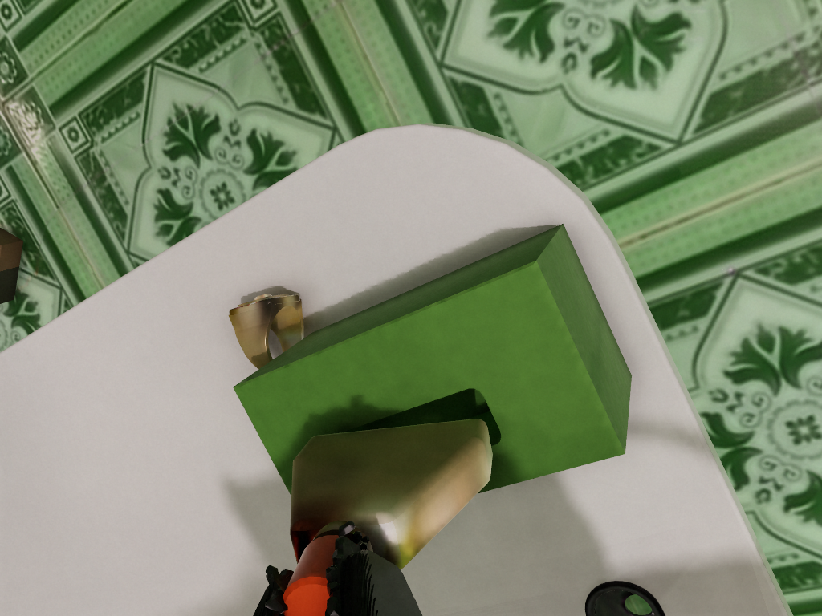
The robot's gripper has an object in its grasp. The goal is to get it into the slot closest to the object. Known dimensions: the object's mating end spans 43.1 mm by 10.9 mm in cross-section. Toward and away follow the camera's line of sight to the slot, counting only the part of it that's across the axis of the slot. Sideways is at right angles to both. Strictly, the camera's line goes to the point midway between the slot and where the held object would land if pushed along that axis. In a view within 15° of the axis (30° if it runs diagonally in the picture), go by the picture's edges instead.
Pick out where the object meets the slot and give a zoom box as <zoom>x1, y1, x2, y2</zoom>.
<zoom>110, 116, 610, 616</zoom>
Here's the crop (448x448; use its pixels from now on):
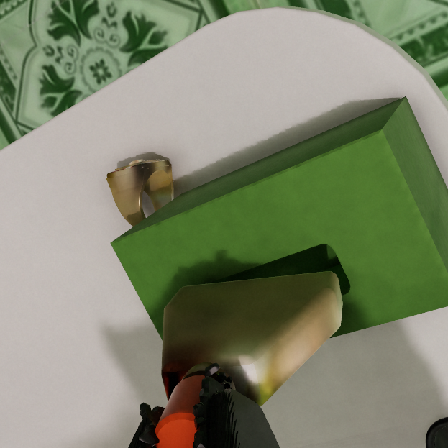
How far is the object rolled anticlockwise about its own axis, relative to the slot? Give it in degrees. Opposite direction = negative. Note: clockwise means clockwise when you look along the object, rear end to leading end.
-15.0
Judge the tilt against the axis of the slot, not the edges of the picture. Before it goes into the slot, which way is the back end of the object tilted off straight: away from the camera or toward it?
The back end is tilted 7.5° toward the camera.
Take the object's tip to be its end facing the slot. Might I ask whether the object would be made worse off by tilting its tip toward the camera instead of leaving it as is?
No
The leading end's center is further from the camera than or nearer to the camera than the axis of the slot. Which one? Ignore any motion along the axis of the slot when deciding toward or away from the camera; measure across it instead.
Nearer
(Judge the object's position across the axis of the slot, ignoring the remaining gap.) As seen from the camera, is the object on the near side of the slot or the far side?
near
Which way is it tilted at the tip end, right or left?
left
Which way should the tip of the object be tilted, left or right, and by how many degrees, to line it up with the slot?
Right, 3.2 degrees
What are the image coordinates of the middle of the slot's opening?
(263, 292)
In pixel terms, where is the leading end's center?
(260, 295)
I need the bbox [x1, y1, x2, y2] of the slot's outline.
[181, 241, 354, 337]
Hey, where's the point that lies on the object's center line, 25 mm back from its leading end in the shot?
(233, 342)
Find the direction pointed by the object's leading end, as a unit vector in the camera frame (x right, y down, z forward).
[0.22, -0.22, 0.95]
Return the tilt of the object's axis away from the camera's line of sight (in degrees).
27.7
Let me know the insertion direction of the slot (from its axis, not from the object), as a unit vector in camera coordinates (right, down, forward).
[0.33, -0.28, 0.90]
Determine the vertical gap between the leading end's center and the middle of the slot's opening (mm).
3
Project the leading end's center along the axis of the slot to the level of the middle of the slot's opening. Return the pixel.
(263, 290)
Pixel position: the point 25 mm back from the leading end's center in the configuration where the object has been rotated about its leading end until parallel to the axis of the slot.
(220, 349)
